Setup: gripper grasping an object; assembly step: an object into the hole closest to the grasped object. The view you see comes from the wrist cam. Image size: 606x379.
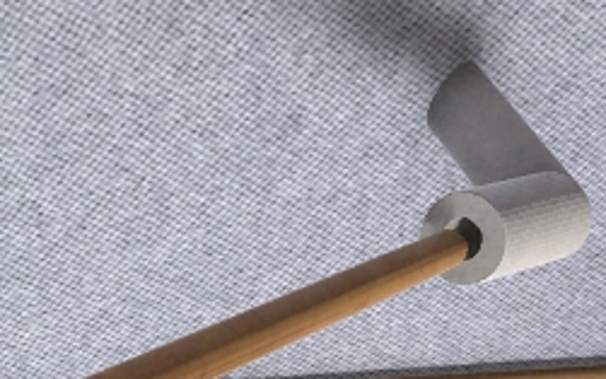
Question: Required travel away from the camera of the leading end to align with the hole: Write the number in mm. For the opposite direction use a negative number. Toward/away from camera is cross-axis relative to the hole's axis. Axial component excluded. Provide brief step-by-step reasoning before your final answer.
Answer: Leading end at [450, 247], hole at [462, 238]
Gap along the axis ≈ 3.6 mm
Pushed straight in, it lands at [461, 244]
Its miss has a component of 2.6 px away from the camera
Scale that way ≈ 5.38 px/mm
Offset = 2.6 / 5.38 = 0.5 mm
=> -0.5
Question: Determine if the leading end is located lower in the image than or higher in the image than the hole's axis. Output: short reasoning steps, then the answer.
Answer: Leading end at [450, 247], hole at [462, 238]
Gap along the axis ≈ 3.6 mm
Pushed straight in, it lands at [461, 244]
Its miss has a component of 5.5 px down in the image
Scale that way ≈ 5.89 px/mm
Offset = 5.5 / 5.89 = 0.9 mm
=> Lower
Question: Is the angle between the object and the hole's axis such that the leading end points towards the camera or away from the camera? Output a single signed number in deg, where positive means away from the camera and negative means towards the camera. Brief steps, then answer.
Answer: If it were straight, the object would be seen about 31° from end-on
It's seen about 24° from end-on
Its back end leans 31 - 24 = 7° towards the camera, so its leading end points away from the camera
=> +7
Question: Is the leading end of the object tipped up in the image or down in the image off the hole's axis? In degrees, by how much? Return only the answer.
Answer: Up, 4°
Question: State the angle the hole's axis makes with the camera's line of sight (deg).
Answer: 30°
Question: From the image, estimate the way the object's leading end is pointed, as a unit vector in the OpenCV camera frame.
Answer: [0.64, -0.24, 0.73]
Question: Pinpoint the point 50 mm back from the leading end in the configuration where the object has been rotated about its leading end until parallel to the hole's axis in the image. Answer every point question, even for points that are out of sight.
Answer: [273, 295]
